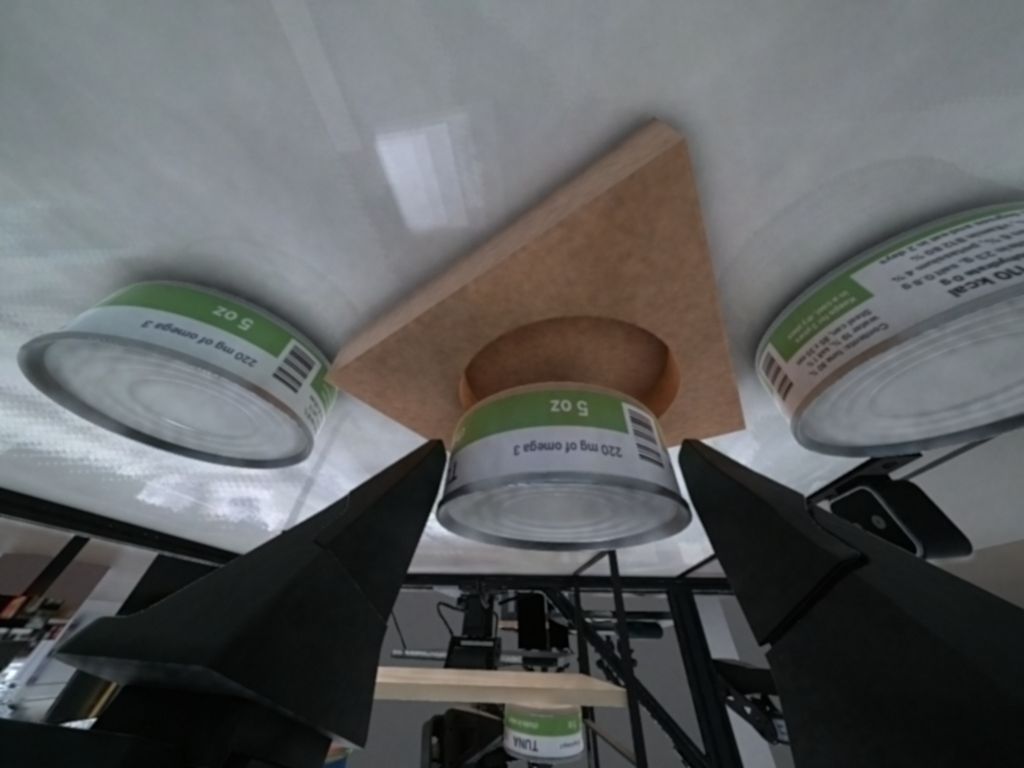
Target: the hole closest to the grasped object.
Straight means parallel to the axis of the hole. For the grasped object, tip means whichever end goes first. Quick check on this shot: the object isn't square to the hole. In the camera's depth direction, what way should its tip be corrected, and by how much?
Away from the camera, 2°

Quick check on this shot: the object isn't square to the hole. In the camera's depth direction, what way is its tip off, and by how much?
Toward the camera, 2°

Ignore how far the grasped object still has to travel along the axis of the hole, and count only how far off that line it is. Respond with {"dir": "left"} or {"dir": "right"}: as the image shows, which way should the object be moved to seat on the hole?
{"dir": "right"}

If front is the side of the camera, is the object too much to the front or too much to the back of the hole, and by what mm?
Too much to the back, 15 mm.

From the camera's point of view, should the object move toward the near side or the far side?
Toward the near side.

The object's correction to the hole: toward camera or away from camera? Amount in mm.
Toward camera, 15 mm.
